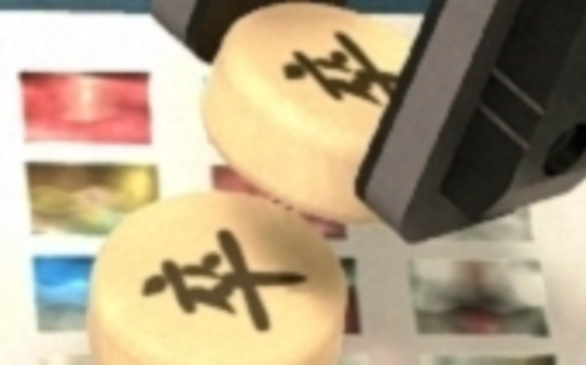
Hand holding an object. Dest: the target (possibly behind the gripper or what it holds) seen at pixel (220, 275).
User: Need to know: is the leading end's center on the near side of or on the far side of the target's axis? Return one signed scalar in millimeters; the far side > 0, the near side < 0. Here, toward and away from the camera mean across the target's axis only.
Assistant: 3.2
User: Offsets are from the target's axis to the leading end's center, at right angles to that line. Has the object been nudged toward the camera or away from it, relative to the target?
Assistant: Away from it
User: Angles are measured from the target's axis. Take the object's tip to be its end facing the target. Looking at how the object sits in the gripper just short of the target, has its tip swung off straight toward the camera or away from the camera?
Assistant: Its tip has swung 13.6° toward the camera.
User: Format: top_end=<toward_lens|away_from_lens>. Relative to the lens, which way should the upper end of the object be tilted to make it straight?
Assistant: top_end=toward_lens
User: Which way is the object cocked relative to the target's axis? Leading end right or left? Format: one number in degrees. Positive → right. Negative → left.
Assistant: -14.3
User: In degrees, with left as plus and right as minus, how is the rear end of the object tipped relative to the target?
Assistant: -14.3°
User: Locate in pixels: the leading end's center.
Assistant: [318, 153]
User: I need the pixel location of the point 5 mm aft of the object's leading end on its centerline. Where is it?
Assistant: [335, 112]
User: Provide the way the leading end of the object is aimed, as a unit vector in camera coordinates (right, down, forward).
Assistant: [-0.36, 0.82, 0.44]
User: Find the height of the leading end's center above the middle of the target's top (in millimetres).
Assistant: 15.3 mm
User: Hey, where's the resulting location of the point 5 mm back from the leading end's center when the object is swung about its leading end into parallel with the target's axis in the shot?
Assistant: [322, 117]
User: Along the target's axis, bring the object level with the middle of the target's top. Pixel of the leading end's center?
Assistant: [305, 260]
